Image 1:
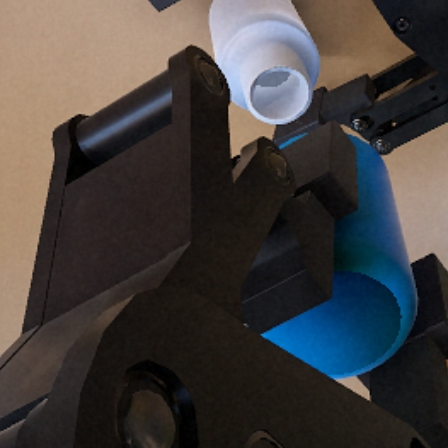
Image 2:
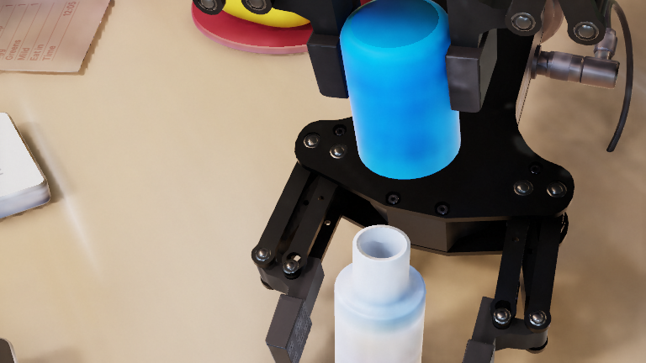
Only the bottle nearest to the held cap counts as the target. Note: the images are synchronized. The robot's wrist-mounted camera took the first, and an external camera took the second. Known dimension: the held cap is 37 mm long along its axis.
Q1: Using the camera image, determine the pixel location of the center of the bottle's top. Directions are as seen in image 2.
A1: (381, 243)
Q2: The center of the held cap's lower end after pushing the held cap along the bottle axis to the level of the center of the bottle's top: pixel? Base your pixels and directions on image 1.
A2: (294, 112)
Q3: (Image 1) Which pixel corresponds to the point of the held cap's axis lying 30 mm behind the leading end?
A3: (331, 291)
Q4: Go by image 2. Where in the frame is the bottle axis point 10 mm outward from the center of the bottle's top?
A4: (382, 216)
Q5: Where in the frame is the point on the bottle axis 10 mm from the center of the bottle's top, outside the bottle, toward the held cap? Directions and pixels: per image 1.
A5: (285, 111)
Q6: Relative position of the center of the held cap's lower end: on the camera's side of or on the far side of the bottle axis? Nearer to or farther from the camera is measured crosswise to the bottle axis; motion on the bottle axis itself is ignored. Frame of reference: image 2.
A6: camera's side
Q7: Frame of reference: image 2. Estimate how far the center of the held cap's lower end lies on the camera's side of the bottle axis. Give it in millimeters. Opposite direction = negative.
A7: 2
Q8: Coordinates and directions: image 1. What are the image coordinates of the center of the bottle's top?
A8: (279, 94)
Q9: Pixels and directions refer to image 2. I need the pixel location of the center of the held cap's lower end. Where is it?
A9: (408, 143)
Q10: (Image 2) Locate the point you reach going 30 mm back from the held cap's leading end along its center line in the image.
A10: (397, 47)
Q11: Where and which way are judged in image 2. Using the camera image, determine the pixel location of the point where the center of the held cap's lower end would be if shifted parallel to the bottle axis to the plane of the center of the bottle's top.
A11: (403, 248)
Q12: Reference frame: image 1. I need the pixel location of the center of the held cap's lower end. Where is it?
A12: (324, 189)
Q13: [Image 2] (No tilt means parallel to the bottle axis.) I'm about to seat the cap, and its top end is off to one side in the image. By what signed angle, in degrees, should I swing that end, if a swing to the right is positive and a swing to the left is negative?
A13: 7°
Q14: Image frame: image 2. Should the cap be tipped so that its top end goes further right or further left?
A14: right
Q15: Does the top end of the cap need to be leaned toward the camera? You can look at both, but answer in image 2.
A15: No
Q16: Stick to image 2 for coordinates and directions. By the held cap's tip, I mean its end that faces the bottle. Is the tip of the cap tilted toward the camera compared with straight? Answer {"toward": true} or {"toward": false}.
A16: {"toward": false}
